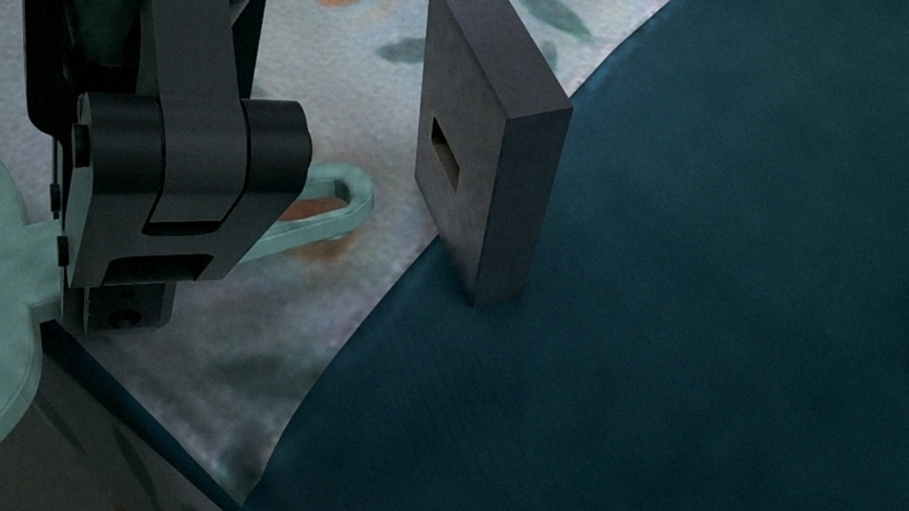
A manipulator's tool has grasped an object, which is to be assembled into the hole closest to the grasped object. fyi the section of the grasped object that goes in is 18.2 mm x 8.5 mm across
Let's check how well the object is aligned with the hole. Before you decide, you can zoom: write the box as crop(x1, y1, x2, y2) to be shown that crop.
crop(230, 50, 510, 330)
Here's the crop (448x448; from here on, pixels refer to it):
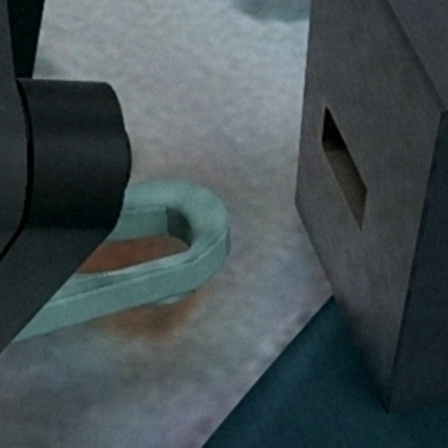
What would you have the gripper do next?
Shift the object 5 mm toward the top of the picture. Then guide it straight in.
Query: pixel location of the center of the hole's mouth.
(343, 166)
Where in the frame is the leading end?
(228, 222)
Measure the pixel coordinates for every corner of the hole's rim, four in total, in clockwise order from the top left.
(325, 101), (367, 189), (361, 232), (321, 145)
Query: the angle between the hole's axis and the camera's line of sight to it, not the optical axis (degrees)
73°
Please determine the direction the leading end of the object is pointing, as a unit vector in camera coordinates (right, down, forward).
[0.94, -0.24, 0.26]
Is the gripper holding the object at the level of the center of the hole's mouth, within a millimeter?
no
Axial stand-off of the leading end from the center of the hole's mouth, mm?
20 mm
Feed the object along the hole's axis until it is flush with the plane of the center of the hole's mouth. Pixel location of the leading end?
(348, 197)
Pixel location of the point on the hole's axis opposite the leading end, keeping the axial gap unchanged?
(222, 190)
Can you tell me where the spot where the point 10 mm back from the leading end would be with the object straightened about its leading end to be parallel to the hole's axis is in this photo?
(164, 234)
